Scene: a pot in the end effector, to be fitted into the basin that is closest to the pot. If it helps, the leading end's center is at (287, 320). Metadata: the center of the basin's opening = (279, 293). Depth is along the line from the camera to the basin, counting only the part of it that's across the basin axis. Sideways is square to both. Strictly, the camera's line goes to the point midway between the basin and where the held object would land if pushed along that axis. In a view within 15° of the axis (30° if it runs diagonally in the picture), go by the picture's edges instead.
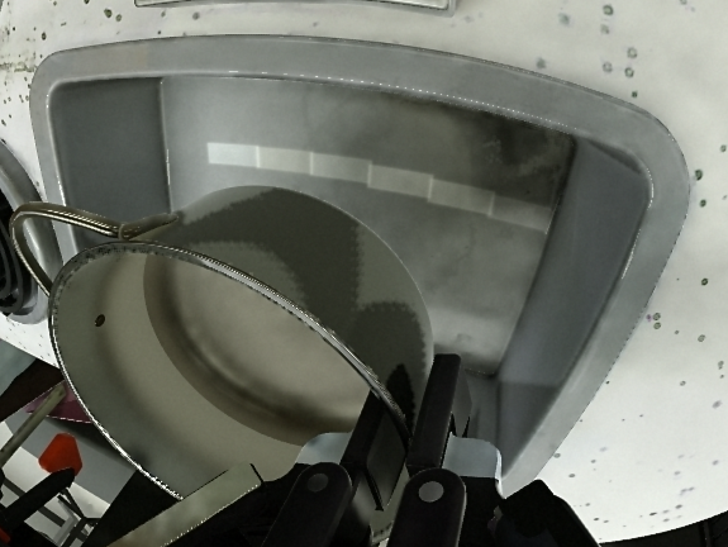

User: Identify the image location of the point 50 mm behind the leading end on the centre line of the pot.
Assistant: (222, 411)

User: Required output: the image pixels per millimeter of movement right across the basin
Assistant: 2.6

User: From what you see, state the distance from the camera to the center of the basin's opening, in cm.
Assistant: 16.8 cm

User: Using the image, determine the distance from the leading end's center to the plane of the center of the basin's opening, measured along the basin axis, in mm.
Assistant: 1.4 mm

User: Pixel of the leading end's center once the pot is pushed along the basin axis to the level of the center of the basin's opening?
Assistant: (288, 318)

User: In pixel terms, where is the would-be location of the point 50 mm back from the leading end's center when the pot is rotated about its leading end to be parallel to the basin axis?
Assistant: (224, 411)

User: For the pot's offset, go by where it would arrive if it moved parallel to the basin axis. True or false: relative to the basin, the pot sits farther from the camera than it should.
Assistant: True

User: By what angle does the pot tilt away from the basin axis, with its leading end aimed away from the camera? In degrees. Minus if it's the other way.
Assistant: -1
